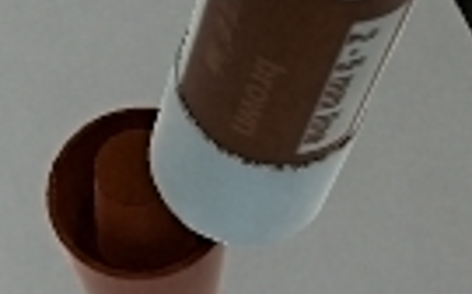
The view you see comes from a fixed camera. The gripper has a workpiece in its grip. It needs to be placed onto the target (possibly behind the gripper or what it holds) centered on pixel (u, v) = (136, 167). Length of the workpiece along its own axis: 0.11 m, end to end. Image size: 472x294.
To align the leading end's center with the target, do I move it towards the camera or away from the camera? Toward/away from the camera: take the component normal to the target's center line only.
Away
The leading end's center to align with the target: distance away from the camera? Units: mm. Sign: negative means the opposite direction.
2
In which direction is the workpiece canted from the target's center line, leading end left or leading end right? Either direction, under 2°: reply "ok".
Left
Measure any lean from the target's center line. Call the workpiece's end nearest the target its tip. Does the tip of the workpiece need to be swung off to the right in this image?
Yes.
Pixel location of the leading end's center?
[238, 166]
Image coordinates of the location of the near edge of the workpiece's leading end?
[247, 251]
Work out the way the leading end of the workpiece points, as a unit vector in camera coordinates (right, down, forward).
[-0.16, 0.34, 0.93]
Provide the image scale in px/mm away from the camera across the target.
9.3
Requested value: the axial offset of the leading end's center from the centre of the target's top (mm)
2 mm
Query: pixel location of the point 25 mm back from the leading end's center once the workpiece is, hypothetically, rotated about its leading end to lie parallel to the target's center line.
[233, 37]
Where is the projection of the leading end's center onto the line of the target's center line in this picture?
[135, 156]
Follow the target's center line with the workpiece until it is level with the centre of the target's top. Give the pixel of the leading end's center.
[239, 177]
